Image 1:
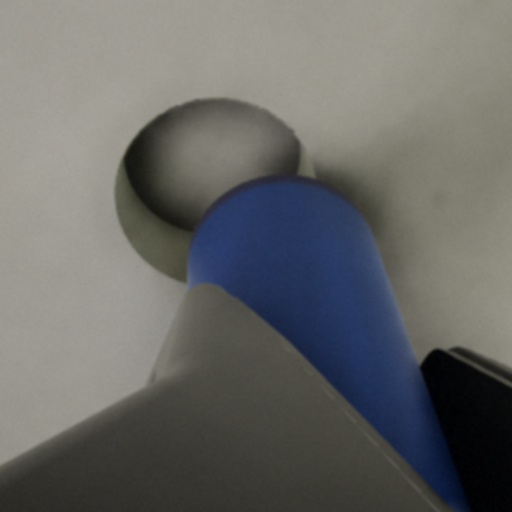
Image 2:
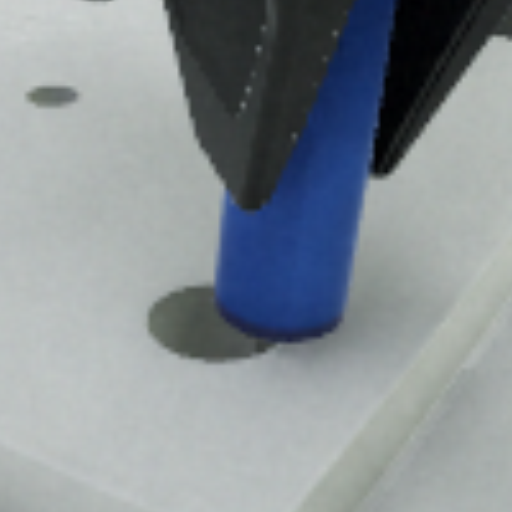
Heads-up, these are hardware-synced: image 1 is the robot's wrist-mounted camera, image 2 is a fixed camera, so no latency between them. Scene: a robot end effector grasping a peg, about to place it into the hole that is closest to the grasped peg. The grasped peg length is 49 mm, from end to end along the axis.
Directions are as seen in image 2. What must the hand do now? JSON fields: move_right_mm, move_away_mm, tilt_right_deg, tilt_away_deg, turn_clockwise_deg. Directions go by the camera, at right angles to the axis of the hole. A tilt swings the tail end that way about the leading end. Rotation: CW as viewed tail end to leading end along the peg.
{"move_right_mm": -7.4, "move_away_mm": -1.0, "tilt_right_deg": -3, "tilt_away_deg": 3, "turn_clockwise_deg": 0}
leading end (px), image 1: (282,258)
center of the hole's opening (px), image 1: (217,195)
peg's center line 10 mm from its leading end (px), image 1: (291,313)
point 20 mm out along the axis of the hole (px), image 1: (227,282)
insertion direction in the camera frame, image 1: [-0.20, -0.32, 0.93]
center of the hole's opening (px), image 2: (216,320)
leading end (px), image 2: (279,304)
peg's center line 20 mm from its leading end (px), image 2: (297,160)
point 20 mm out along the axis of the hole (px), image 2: (220,172)
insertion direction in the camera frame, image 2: [-0.05, 0.93, 0.36]
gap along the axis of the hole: 2.0 mm
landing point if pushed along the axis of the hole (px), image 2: (278,318)
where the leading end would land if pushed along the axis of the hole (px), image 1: (280,250)
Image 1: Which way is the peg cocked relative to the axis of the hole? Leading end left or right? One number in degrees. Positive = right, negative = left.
+1
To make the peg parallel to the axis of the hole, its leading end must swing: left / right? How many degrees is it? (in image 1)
left, 1°
